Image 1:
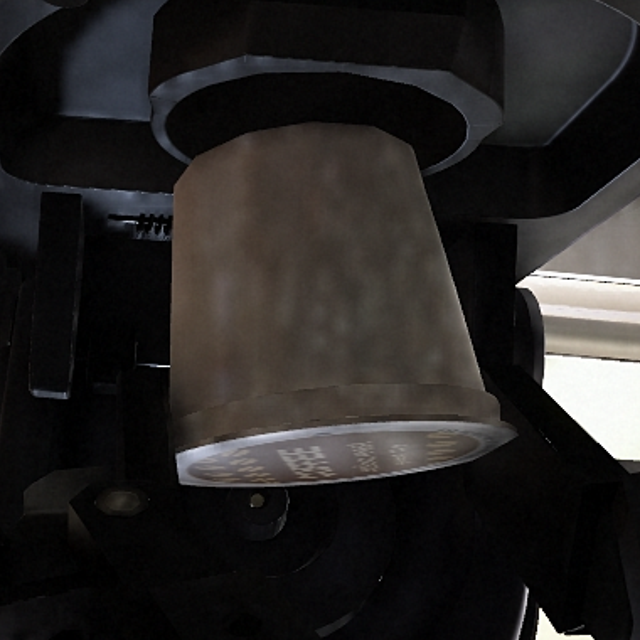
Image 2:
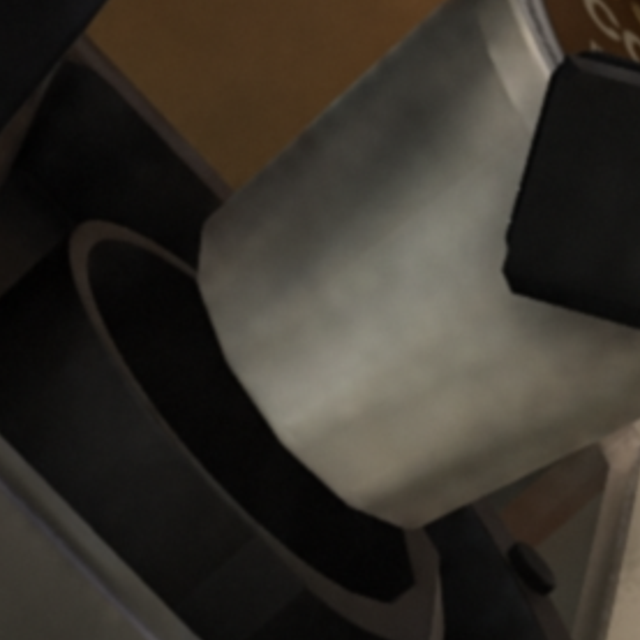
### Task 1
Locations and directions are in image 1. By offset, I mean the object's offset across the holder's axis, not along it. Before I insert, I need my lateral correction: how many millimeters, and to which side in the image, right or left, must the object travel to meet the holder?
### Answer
2.7 mm, right

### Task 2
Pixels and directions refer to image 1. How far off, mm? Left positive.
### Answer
2.7 mm

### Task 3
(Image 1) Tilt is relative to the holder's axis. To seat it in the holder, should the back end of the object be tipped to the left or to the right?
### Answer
left

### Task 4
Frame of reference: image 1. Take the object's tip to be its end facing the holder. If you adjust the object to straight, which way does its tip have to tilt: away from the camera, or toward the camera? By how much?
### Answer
Toward the camera, 2.4 degrees

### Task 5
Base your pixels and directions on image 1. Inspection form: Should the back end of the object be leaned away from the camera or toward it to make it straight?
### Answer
The back end should be leaned 2.4° away from the camera.

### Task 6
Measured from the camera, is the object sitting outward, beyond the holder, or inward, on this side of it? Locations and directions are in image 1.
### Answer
Inward
